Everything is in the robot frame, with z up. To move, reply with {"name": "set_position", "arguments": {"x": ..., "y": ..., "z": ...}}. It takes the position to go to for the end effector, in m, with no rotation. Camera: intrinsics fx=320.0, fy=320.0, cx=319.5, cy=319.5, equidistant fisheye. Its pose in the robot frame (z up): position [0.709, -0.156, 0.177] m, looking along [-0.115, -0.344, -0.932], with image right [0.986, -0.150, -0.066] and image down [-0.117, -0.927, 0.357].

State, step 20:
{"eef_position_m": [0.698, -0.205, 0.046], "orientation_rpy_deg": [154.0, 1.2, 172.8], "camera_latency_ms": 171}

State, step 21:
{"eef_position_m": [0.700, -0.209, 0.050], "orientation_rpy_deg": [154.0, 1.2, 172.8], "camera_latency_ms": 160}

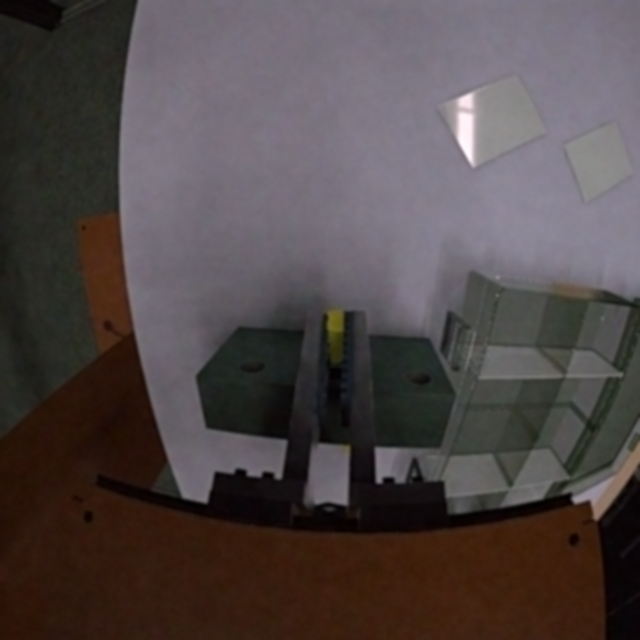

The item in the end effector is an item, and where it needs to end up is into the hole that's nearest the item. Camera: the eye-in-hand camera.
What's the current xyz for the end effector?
[0.700, -0.209, 0.050]
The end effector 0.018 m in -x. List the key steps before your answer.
Now at [0.700, -0.209, 0.050]
Move by [-0.018, 0.000, 0.000]
x: 0.700 - 0.018 = 0.682
y: -0.209 + 0.000 = -0.209
z: 0.050 + 0.000 = 0.050
=> {"name": "set_position", "arguments": {"x": 0.682, "y": -0.209, "z": 0.050}}
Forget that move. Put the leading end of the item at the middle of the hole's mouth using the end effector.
{"name": "set_position", "arguments": {"x": 0.699, "y": -0.215, "z": 0.054}}
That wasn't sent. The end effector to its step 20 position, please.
{"name": "set_position", "arguments": {"x": 0.698, "y": -0.205, "z": 0.046}}
